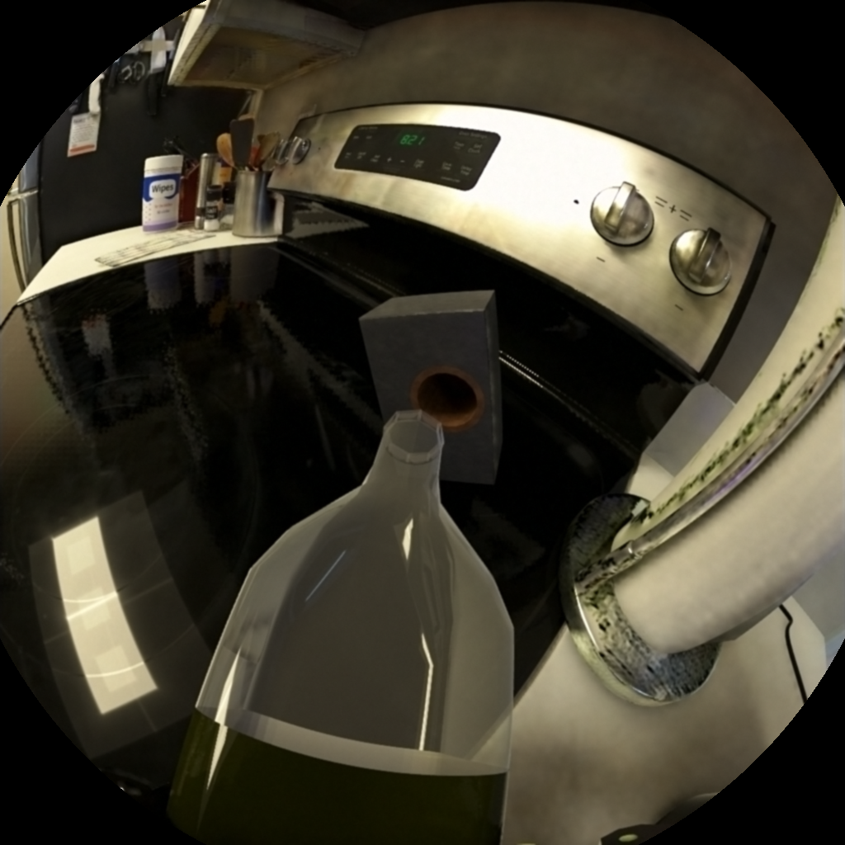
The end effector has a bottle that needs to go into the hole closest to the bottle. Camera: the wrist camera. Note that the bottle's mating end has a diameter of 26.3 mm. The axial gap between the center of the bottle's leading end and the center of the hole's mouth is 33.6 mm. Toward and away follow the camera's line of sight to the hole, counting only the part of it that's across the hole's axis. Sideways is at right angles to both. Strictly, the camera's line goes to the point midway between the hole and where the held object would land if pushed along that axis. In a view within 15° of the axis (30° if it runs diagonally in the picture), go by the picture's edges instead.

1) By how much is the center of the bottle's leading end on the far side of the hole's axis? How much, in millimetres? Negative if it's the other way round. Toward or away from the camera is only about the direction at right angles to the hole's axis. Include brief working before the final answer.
Leading end at (414, 433), hole at (446, 400)
Gap along the axis ≈ 33.6 mm
Pushed straight in, it lands at (435, 394)
Its miss has a component of 0.7 px to the near side
Scale that way ≈ 1.68 px/mm
Offset = 0.7 / 1.68 = 0.4 mm
Answer: -0.4

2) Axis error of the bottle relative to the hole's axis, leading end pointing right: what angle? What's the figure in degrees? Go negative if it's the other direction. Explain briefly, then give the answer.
Leading end at (414, 433)
50 mm back along its center line: (391, 535)
If it were straight, that would be at (363, 526)
The difference has a component of 29.7 px right
At about 3.25 px/mm, that's 29.7 / 3.25 = 9.1 mm
Its back end leans asin(9.1 / 50) = 10° that way, so its leading end points left
Answer: -10

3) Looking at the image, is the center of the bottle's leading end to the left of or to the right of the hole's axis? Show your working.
Leading end at (414, 433), hole at (446, 400)
Gap along the axis ≈ 33.6 mm
Pushed straight in, it lands at (435, 394)
Its miss has a component of 12.5 px left
Scale that way ≈ 2.02 px/mm
Offset = 12.5 / 2.02 = 6.2 mm
Answer: left
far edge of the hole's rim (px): (435, 422)
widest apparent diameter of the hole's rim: 61 px
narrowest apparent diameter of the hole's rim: 51 px
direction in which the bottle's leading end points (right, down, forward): [0.12, -0.60, 0.79]
